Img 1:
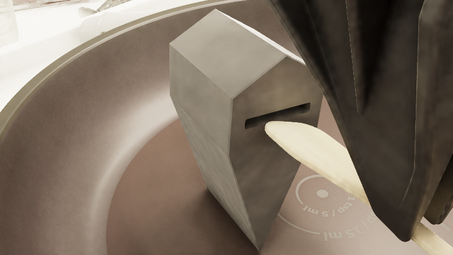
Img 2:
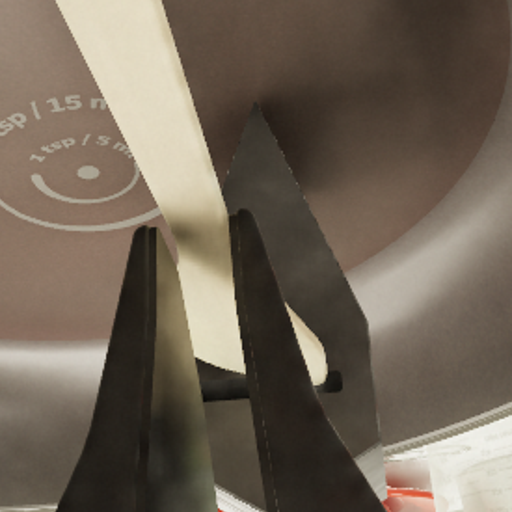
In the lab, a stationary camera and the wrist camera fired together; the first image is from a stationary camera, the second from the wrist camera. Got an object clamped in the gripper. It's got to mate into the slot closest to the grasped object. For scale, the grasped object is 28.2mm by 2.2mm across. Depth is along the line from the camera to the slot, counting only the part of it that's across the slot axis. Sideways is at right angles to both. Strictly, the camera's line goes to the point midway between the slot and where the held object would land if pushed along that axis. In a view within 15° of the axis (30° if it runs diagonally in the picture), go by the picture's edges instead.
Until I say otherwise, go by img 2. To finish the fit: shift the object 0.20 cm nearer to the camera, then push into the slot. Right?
Not yet. Tilt the object's rear end 2 degrees further from the camera, pivoting on its leading end. Roll it 17 degrees anticlockwise, as seen from its rear end. Then make that move, and push it straight in.
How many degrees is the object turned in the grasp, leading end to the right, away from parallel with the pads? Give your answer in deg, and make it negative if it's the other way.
-1
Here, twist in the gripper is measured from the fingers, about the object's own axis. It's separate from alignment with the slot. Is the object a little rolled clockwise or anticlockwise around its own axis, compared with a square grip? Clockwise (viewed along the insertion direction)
Clockwise
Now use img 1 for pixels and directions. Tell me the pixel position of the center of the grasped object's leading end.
(285, 123)
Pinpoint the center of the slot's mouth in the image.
(278, 115)
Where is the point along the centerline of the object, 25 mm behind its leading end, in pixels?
(327, 158)
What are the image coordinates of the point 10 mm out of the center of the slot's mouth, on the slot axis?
(294, 128)
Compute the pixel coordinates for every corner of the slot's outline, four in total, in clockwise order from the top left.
(245, 119), (311, 101), (309, 111), (244, 129)
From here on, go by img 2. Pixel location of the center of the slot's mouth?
(266, 386)
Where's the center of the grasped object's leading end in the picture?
(259, 372)
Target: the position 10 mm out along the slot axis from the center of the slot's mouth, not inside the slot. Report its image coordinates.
(258, 369)
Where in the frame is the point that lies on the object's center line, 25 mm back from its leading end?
(240, 326)
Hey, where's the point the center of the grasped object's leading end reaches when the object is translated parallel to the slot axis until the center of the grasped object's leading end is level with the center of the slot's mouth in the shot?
(262, 378)
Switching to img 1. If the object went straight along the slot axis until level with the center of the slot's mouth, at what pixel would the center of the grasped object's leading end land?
(279, 119)
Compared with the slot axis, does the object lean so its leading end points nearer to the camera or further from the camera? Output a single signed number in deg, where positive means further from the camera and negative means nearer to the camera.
3
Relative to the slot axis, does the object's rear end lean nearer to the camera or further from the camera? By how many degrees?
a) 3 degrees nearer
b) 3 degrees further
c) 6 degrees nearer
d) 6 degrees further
a
